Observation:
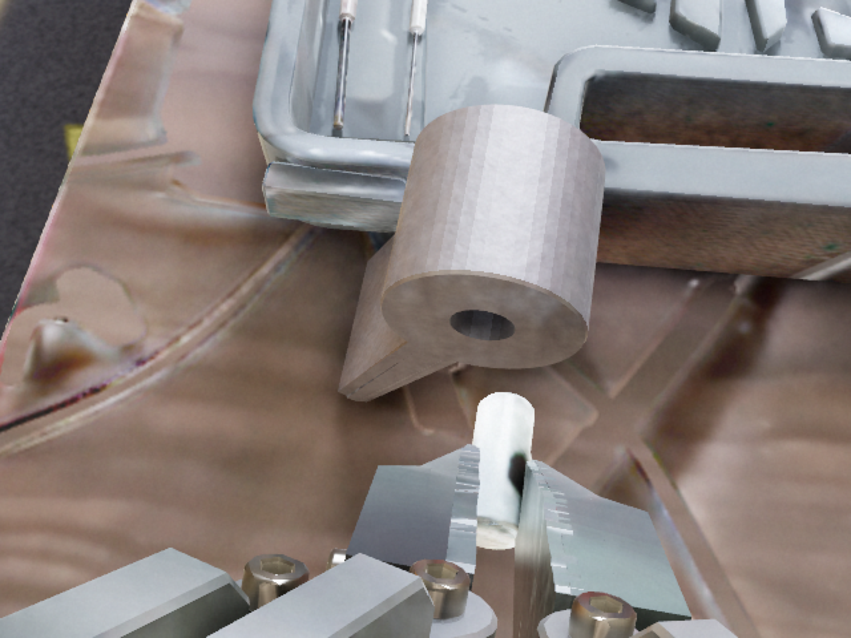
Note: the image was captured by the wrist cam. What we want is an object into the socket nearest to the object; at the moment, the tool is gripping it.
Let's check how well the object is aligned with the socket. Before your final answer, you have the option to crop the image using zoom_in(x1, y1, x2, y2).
zoom_in(300, 190, 680, 570)
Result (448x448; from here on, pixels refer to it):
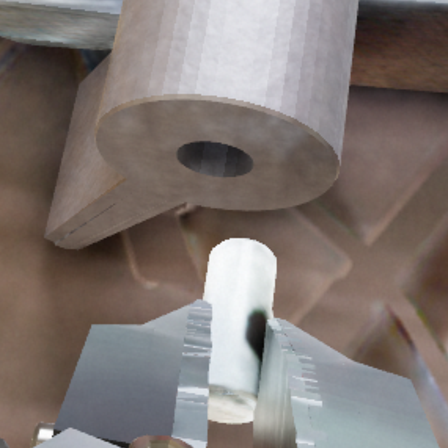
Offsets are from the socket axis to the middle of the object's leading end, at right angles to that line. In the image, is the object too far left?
No
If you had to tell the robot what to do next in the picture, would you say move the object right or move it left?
I'd say move it left.
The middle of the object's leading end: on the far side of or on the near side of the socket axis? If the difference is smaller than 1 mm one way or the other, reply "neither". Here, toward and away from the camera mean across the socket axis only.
Near side
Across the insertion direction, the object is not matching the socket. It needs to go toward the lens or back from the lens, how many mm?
Back from the lens, 6 mm.
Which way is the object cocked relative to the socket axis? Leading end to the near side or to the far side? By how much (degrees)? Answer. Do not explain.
11 degrees to the far side
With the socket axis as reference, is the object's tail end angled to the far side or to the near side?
Near side
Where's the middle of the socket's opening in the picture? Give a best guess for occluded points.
(214, 159)
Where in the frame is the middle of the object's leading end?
(244, 254)
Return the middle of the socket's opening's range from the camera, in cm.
16.7 cm
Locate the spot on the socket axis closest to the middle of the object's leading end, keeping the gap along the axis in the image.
(197, 263)
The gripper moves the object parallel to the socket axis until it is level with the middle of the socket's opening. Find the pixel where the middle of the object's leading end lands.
(259, 146)
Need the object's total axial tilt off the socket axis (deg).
11
